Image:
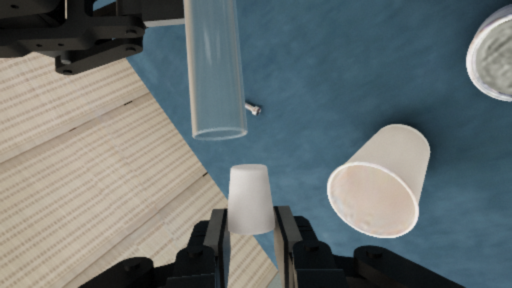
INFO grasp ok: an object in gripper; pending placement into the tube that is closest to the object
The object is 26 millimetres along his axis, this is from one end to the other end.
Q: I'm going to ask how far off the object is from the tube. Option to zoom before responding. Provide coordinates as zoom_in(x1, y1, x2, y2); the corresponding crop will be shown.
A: zoom_in(180, 80, 340, 240)
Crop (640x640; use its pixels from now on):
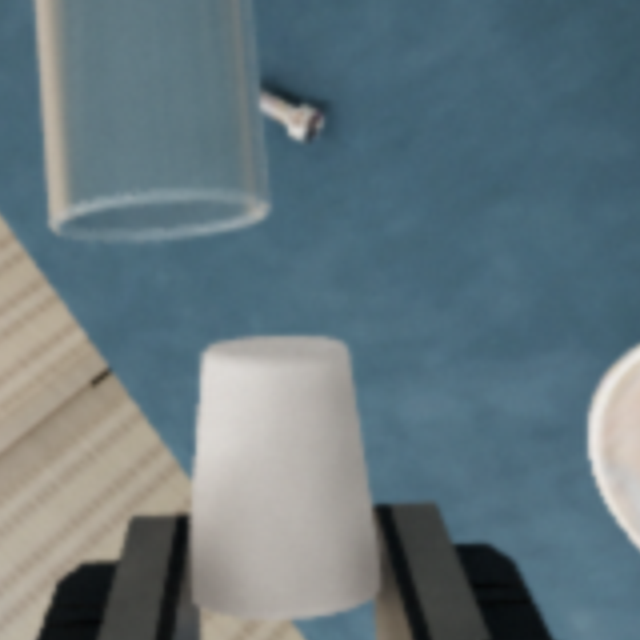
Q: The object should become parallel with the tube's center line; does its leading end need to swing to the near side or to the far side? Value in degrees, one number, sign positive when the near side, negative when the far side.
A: -13.4
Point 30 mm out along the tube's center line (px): (186, 541)
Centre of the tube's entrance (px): (161, 222)
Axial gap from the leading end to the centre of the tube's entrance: 11.4 mm
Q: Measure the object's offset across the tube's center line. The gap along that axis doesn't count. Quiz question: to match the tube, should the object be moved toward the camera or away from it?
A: Toward it
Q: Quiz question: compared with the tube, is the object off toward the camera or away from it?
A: Away from it
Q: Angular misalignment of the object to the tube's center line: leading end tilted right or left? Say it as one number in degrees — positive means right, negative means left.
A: 2.6
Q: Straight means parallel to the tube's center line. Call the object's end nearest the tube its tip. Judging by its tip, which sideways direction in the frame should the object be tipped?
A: Left
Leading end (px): (275, 345)
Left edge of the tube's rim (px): (62, 230)
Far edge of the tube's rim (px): (166, 238)
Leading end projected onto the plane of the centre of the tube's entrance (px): (265, 238)
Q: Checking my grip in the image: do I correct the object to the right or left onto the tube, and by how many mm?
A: Left, 10.3 mm
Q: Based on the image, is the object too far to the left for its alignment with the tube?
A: No
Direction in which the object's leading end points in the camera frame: [-0.03, -1.00, -0.08]
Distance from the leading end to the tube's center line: 17.9 mm
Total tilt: 13.6°
